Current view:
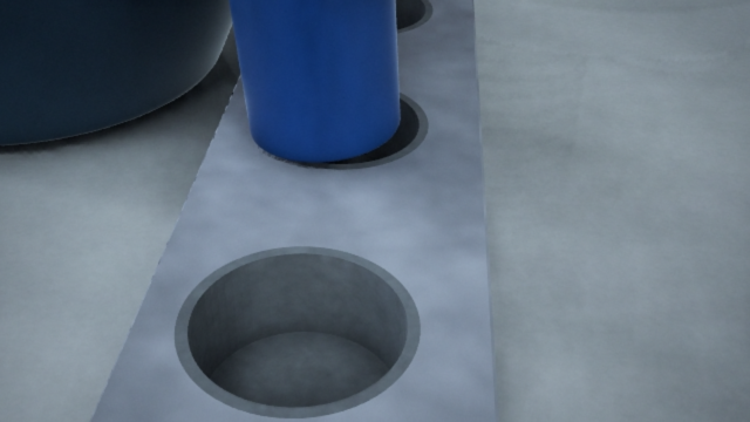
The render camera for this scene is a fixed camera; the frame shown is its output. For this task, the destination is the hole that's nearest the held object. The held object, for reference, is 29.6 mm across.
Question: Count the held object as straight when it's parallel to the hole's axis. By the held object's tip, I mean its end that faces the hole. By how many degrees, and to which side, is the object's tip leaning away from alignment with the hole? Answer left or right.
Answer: 5 degrees, right

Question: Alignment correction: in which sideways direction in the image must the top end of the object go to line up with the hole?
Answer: Right

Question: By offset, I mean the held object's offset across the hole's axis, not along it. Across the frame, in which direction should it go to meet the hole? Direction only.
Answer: right

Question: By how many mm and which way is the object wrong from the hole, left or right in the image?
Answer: 3.0 mm left

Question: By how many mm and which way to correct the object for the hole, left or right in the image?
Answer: 3.0 mm right

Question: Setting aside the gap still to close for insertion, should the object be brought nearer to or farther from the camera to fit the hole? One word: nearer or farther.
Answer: farther
